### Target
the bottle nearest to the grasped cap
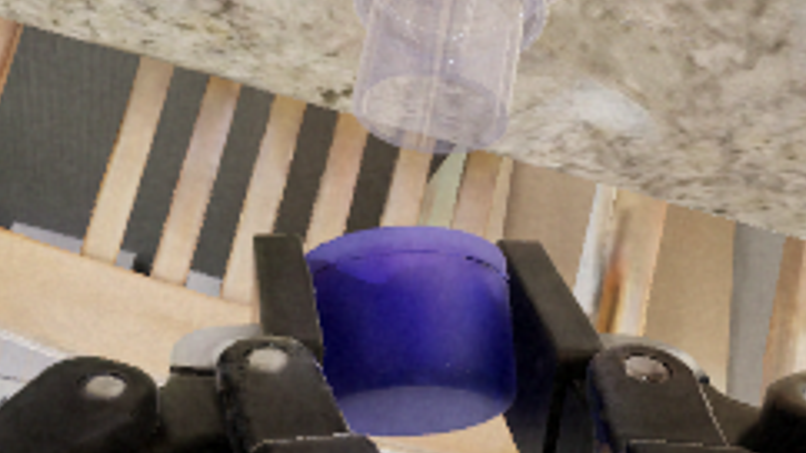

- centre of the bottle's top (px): [428, 113]
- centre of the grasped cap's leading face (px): [398, 270]
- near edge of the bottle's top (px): [436, 69]
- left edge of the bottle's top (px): [350, 101]
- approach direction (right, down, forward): [0.23, -0.89, 0.39]
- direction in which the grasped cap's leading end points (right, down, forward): [0.00, -0.90, 0.43]
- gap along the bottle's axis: 28.9 mm
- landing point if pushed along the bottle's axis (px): [428, 107]
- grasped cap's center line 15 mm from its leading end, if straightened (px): [380, 364]
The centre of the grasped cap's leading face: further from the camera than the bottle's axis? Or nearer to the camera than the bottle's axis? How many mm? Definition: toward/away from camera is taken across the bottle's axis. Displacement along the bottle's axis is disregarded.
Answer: 1.9 mm nearer
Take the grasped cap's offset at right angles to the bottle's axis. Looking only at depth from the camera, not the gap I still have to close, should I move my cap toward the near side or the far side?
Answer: Toward the far side.
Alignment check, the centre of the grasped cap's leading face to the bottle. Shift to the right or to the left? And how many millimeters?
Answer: 0.2 mm right
